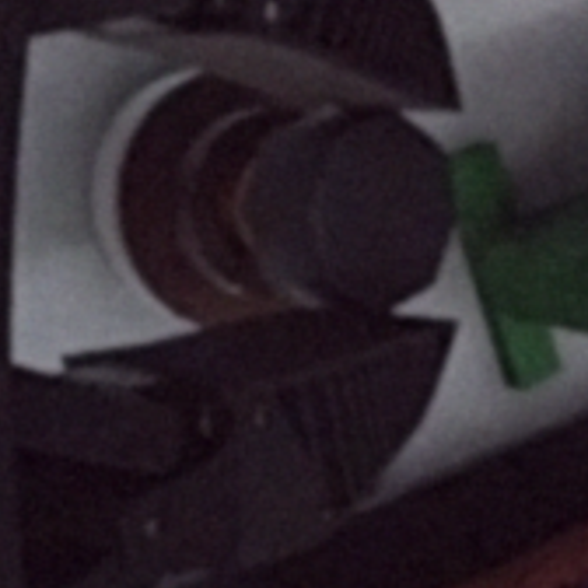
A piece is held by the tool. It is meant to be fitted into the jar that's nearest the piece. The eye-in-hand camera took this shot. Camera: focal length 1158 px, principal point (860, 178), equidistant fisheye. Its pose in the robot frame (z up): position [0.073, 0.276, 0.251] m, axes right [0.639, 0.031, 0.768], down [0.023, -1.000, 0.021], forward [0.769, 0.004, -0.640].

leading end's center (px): (278, 205)
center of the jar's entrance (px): (278, 204)
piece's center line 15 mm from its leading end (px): (332, 208)
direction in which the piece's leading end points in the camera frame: [-0.92, -0.02, 0.40]
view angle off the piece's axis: 37.6 degrees
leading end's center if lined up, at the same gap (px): (296, 206)
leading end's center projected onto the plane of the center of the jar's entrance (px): (261, 203)

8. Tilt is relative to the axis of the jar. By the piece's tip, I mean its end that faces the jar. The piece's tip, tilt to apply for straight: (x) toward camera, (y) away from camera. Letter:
y

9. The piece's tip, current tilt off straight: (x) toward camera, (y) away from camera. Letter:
x

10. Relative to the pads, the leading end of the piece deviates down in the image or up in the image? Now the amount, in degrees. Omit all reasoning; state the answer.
0.1 degrees down

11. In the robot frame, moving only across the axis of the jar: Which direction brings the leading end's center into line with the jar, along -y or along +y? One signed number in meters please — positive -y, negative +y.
0.0000

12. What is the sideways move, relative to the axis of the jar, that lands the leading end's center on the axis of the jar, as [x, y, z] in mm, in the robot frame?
[3.5, 0.0, 0.0]

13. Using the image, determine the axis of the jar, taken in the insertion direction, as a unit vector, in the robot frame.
[0.00, 0.00, -1.00]

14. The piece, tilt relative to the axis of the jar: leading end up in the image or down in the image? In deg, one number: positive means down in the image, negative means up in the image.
2.1

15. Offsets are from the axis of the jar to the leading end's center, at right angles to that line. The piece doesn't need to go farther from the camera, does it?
Yes, it does.

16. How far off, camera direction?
3.4 mm too close to the camera.

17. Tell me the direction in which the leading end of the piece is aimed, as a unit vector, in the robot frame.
[-0.28, -0.01, -0.96]
